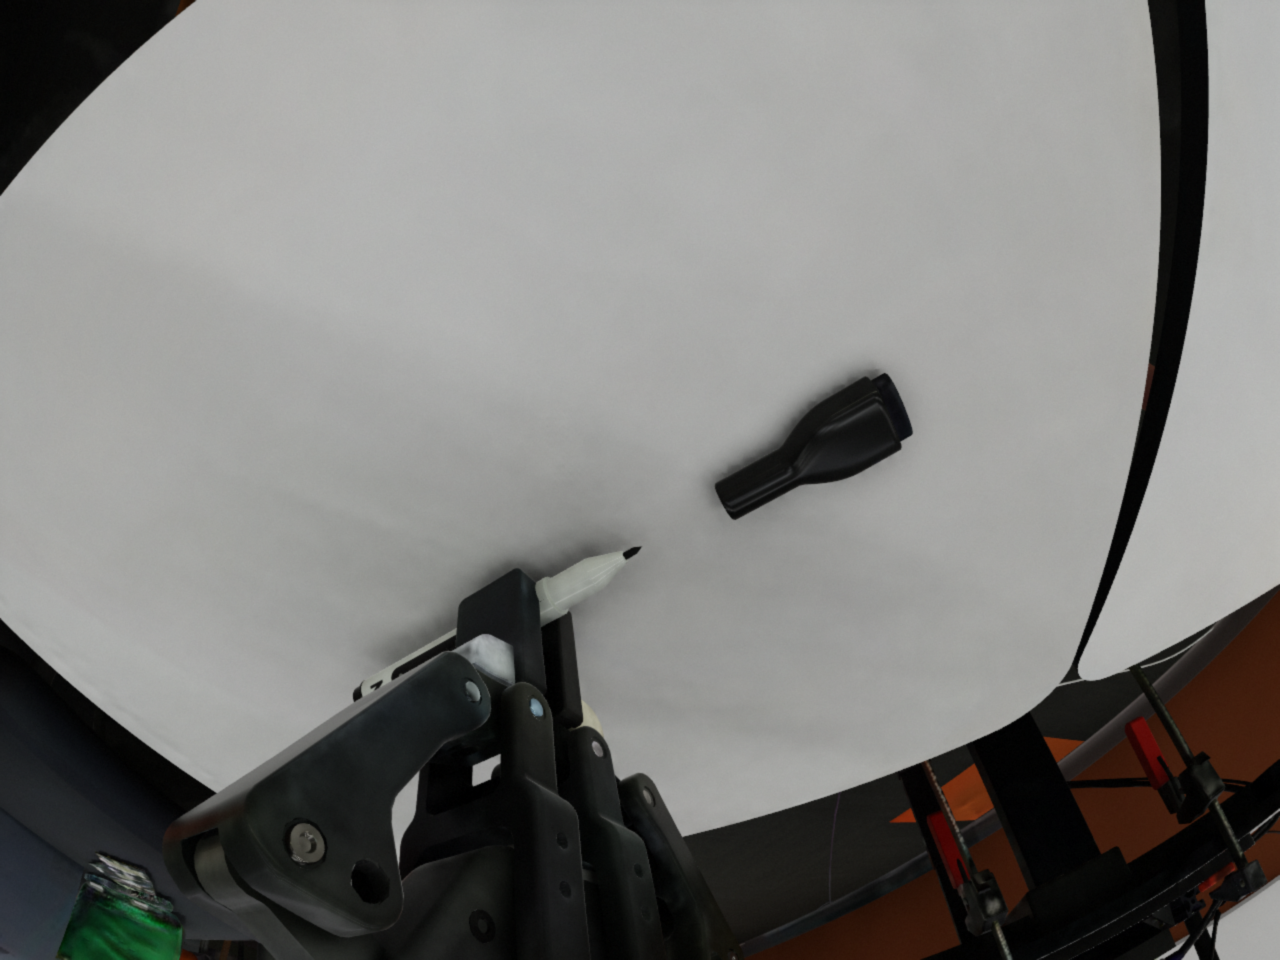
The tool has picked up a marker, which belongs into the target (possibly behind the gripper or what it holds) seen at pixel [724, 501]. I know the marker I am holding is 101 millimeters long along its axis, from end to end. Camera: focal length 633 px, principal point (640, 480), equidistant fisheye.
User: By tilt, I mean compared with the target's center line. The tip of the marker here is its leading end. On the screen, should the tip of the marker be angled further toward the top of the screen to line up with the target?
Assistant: No
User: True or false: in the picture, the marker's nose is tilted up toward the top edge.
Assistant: True
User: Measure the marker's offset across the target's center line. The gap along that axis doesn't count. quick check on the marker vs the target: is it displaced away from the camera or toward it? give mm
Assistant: toward the camera, 3.8 mm
